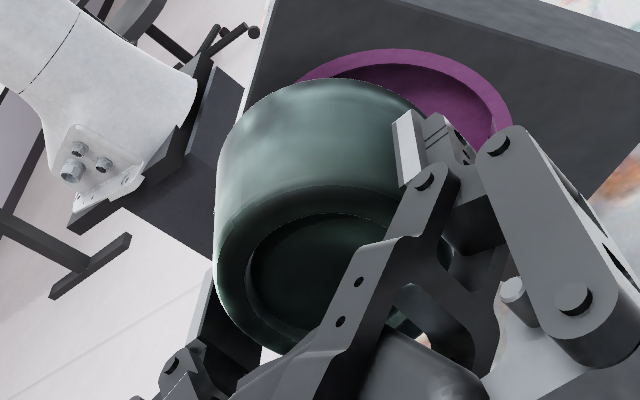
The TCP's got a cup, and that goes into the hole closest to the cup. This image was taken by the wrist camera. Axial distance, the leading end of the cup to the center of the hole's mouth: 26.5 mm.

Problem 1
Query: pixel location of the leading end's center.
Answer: (333, 187)
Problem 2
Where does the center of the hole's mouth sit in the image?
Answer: (387, 153)
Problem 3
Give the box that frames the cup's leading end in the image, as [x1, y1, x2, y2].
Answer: [216, 78, 451, 276]
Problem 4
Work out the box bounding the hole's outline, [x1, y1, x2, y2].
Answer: [279, 63, 497, 224]
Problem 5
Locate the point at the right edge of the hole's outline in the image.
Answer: (496, 152)
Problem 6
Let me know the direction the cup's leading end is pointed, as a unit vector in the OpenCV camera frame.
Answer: [0.02, -0.55, 0.84]
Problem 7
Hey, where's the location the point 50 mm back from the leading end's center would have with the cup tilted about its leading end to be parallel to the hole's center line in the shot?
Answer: (329, 315)
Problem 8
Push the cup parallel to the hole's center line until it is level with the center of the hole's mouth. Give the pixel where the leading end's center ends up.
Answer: (335, 133)
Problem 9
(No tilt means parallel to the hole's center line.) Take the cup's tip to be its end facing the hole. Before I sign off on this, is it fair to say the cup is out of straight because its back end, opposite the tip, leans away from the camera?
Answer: No
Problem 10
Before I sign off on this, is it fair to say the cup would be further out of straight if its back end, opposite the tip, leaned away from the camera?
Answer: No
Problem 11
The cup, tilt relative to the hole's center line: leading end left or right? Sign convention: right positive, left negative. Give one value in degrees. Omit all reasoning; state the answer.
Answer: -2
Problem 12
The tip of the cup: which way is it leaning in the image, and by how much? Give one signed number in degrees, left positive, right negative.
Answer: 2°
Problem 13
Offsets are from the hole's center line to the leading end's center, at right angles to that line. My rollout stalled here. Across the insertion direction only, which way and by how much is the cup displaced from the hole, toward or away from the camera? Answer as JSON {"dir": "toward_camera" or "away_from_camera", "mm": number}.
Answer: {"dir": "toward_camera", "mm": 9.6}
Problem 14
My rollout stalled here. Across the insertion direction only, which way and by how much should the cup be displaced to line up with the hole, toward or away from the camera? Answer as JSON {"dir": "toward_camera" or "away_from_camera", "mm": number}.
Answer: {"dir": "away_from_camera", "mm": 9.6}
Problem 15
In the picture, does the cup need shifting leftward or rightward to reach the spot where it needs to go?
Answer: It needs shifting rightward.
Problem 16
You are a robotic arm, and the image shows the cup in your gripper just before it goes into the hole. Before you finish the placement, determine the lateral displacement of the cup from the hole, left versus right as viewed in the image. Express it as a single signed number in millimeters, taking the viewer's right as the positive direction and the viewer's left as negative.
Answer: -18.6 mm
